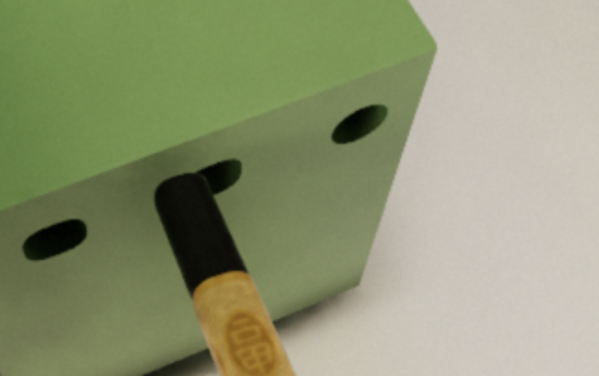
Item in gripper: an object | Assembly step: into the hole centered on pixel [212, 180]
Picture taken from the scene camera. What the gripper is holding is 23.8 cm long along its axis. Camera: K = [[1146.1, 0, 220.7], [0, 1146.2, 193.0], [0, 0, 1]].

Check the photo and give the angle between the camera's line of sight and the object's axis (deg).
45°
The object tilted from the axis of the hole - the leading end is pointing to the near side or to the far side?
Far side
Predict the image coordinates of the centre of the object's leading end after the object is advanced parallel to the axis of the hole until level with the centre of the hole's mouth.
[166, 164]
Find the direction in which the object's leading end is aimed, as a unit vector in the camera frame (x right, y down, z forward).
[-0.30, -0.65, 0.70]
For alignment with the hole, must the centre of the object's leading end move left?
No
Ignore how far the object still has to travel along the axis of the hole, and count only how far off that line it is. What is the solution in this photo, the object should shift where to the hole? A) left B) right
B
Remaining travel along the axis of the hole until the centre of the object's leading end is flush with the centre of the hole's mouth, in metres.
0.004 m
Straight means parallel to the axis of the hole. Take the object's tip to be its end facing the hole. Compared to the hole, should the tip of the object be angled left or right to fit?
Left.
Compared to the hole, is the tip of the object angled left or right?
Right.
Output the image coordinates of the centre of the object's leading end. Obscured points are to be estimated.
[179, 191]
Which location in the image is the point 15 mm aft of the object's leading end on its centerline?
[217, 279]
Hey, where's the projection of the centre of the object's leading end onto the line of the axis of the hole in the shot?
[225, 206]
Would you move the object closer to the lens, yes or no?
No
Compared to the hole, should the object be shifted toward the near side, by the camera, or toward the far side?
Toward the far side, 10 mm.
